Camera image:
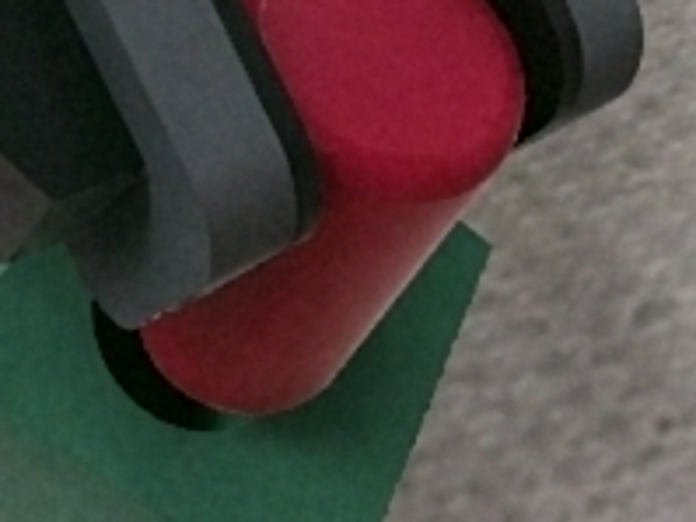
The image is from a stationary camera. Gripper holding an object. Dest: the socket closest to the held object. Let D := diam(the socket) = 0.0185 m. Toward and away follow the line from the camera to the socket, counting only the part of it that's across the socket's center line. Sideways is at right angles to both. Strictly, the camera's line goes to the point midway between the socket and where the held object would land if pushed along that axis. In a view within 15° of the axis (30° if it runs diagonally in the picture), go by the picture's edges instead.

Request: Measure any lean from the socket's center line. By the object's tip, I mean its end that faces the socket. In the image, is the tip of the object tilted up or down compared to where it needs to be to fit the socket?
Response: down
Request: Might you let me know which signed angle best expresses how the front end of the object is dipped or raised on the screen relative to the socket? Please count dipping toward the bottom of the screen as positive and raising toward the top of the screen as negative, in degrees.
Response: +13°
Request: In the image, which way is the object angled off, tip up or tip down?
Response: Tip down
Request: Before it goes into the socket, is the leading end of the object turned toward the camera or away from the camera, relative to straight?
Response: away
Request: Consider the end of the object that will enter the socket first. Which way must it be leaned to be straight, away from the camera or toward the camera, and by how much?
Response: Toward the camera, 7°
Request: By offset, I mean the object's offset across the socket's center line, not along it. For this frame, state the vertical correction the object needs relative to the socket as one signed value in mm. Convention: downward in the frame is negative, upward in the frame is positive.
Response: +1.6 mm
